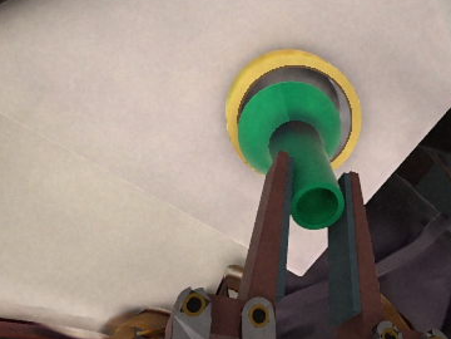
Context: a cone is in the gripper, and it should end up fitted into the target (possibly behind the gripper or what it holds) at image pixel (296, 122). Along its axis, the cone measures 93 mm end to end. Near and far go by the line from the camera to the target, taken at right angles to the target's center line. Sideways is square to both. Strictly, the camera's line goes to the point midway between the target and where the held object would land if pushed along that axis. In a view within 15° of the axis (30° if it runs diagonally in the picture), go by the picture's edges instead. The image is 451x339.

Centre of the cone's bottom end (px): (290, 132)
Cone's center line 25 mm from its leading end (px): (295, 146)
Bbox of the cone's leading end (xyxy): [237, 81, 340, 178]
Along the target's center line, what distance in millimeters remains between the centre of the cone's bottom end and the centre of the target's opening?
Hard to tell from this far: probably 0 to 14 mm. A closer look would help.
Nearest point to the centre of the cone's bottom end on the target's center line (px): (299, 126)
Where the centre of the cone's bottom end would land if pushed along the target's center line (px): (288, 128)
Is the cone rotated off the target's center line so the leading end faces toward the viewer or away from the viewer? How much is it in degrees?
2° toward
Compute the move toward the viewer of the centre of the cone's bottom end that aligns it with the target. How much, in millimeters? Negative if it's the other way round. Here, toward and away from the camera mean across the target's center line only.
+1
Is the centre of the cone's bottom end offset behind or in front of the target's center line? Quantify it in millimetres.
1 mm behind
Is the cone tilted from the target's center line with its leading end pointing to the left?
No
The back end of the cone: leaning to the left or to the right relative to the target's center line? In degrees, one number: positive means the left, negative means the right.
+2
